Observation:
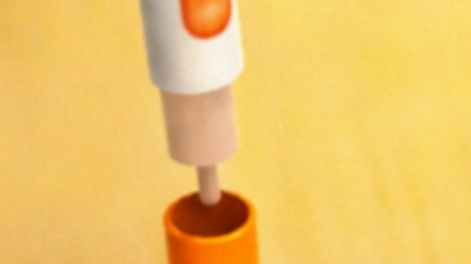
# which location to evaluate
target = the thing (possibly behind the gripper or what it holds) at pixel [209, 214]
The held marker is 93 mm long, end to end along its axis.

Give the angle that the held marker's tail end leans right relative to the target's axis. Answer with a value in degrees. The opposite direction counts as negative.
-3
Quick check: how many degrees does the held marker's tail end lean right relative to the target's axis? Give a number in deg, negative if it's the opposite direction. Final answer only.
-3
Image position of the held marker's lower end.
[211, 203]
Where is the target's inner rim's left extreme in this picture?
[169, 217]
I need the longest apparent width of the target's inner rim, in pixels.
80
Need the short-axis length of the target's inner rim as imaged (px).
46
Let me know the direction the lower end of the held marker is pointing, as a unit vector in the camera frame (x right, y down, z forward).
[0.11, 0.85, 0.52]
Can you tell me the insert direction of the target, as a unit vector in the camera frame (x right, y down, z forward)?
[0.05, 0.83, 0.56]
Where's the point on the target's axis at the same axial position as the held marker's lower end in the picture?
[209, 204]
